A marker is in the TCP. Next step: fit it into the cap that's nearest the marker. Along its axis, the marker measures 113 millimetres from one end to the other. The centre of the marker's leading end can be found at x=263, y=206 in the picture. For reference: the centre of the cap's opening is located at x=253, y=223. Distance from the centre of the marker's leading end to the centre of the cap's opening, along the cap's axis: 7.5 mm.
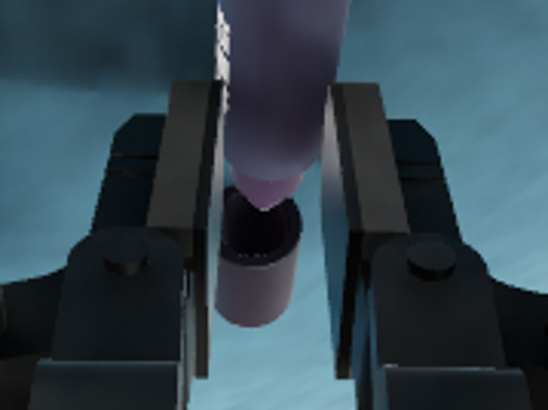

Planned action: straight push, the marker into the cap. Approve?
Yes. It's lined up and straight, so guide it straight in.
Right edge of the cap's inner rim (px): x=288, y=224
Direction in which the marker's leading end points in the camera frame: [-0.04, 0.45, 0.89]
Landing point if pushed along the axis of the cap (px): x=262, y=225
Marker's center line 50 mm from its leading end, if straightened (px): x=273, y=39
